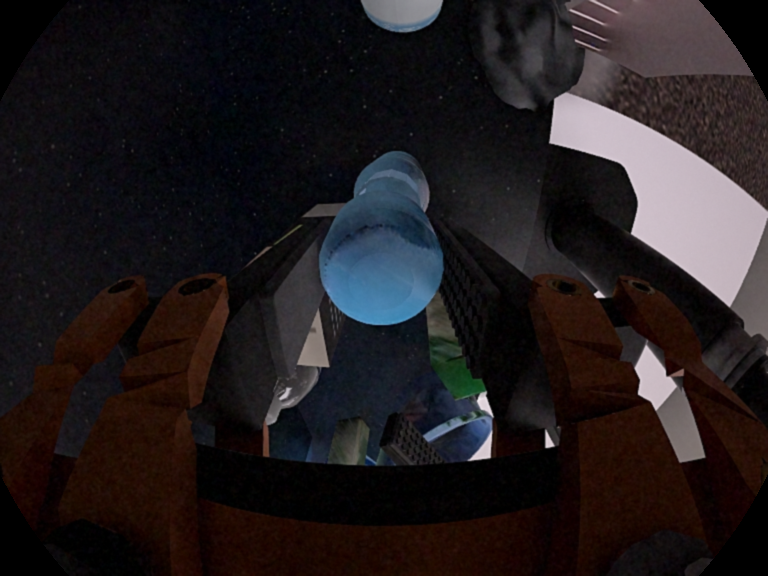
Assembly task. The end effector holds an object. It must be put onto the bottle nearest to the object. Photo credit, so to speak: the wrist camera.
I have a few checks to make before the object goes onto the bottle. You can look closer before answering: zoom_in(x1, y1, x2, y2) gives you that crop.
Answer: zoom_in(290, 140, 500, 350)
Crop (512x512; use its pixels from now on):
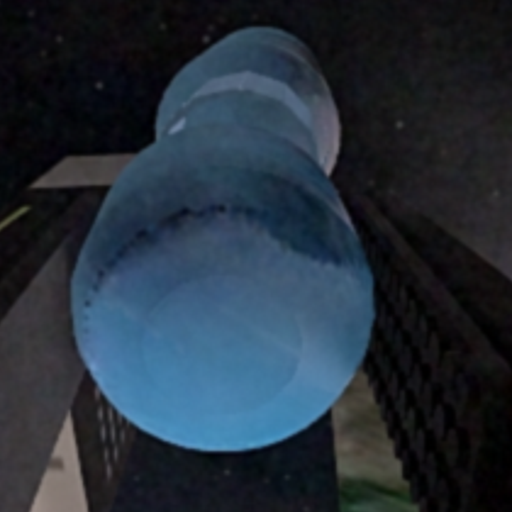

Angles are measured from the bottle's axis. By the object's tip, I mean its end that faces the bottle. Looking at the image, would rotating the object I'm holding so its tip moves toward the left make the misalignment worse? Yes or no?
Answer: Yes

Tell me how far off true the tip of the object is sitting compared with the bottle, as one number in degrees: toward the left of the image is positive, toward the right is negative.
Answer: 5°

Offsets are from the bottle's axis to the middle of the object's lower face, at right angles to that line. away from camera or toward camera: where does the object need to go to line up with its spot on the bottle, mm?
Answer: toward camera, 4 mm

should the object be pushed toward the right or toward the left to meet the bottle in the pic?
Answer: toward the left

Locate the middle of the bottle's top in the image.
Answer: (236, 172)

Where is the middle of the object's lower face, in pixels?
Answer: (223, 245)

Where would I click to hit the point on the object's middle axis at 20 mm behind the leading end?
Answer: (222, 301)

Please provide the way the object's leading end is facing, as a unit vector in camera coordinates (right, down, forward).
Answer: [0.00, -0.50, 0.86]

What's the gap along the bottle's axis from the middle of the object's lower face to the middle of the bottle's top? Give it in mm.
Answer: Hard to tell from nearly end-on: roughly 20 to 35 mm. A side view would help.

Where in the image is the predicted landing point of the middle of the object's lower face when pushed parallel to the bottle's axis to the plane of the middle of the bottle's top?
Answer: (237, 190)
